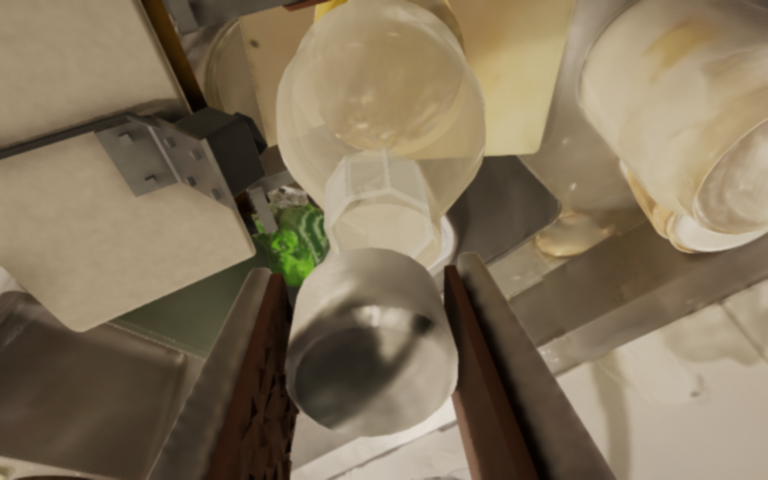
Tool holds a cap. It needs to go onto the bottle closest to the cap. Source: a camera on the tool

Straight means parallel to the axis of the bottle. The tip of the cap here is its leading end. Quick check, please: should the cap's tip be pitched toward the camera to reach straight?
Yes

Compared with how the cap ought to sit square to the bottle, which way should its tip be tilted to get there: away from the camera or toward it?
Toward it

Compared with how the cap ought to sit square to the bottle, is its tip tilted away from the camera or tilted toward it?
Away from the camera

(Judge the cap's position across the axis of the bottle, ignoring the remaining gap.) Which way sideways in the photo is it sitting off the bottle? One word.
left

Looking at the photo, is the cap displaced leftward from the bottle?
Yes

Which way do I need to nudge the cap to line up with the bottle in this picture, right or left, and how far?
Right, 3 mm

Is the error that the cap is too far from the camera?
Yes

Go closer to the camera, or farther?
Closer.

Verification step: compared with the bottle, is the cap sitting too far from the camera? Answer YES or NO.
YES
